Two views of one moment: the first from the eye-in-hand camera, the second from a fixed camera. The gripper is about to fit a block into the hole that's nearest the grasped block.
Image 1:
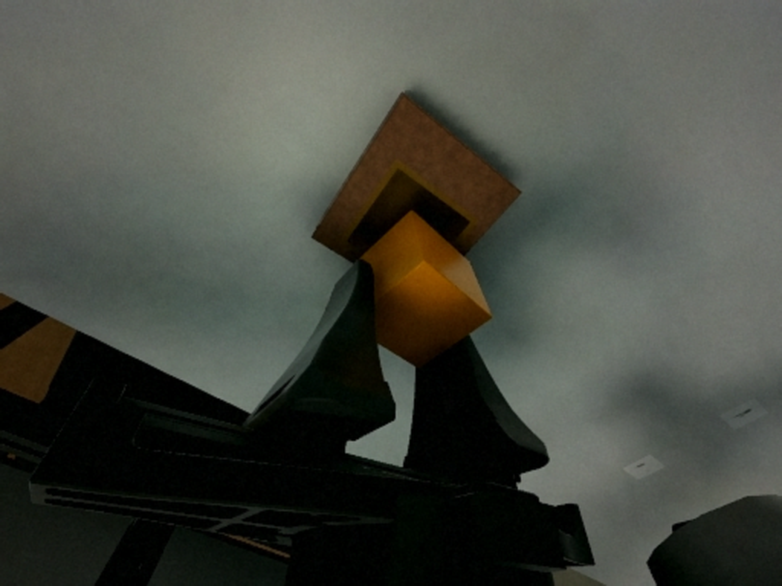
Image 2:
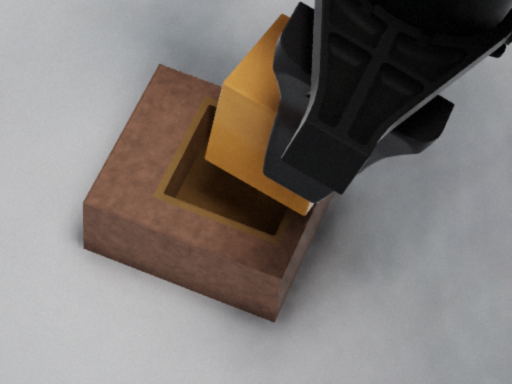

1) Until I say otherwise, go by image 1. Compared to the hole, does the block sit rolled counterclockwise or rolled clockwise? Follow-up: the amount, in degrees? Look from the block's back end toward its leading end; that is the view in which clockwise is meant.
9° clockwise
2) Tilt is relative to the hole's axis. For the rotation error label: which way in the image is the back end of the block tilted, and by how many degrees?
Right, 3°
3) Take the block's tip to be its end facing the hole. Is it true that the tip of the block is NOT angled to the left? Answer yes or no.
no
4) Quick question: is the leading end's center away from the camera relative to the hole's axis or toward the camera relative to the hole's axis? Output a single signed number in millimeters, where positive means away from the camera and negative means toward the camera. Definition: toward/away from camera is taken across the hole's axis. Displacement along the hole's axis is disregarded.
14.6
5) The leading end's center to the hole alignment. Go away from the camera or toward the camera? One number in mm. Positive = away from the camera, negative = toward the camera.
-14.6
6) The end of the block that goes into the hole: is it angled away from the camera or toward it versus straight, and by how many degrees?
Toward the camera, 8°
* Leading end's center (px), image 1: (410, 264)
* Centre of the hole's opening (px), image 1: (407, 231)
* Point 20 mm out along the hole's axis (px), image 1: (409, 249)
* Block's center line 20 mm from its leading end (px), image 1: (415, 290)
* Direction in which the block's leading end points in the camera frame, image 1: [-0.06, -0.62, 0.78]
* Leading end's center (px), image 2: (281, 151)
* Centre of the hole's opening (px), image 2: (240, 168)
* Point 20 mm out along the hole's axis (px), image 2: (244, 135)
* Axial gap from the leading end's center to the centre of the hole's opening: 4.2 mm
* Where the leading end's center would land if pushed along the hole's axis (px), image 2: (280, 158)
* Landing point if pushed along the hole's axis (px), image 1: (409, 260)
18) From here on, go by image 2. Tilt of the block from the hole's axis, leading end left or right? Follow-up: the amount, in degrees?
6° left
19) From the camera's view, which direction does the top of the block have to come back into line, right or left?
Left
